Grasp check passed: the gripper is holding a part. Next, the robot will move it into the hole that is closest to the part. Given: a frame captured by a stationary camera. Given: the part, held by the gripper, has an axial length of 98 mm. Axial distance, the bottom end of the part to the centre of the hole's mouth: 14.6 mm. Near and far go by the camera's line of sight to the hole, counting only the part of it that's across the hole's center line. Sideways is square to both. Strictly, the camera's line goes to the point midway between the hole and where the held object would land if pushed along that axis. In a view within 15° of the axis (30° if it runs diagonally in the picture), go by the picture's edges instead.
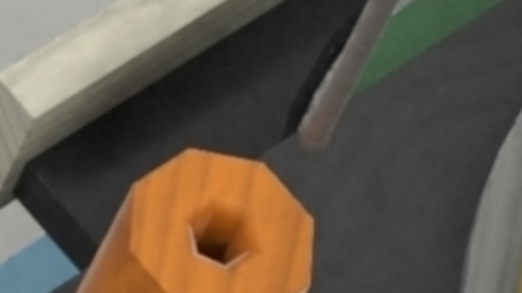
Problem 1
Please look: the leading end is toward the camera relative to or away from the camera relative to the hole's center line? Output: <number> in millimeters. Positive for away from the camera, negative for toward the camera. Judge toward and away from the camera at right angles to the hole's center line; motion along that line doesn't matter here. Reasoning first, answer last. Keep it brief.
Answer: Leading end at [311, 143], hole at [221, 234]
Gap along the axis ≈ 14.6 mm
Pushed straight in, it lands at [275, 206]
Its miss has a component of 50.3 px away from the camera
Scale that way ≈ 7.0 px/mm
Offset = 50.3 / 7.0 = 7.2 mm
Answer: 7.2
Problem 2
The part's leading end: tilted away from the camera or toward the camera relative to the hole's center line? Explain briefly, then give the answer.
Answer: If it were straight, the part would be seen about 36° from end-on
It's seen about 31° from end-on
Its top leans 36 - 31 = 5° toward the camera, so its leading end points away from the camera
Answer: Away
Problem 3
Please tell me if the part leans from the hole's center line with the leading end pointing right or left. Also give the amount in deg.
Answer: Right, 1°
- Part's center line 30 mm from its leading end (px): [374, 19]
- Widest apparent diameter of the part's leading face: 31 px
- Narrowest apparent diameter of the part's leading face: 26 px
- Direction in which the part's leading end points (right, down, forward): [-0.19, 0.45, 0.87]
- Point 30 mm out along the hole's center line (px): [295, 102]
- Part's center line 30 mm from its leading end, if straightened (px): [389, 6]
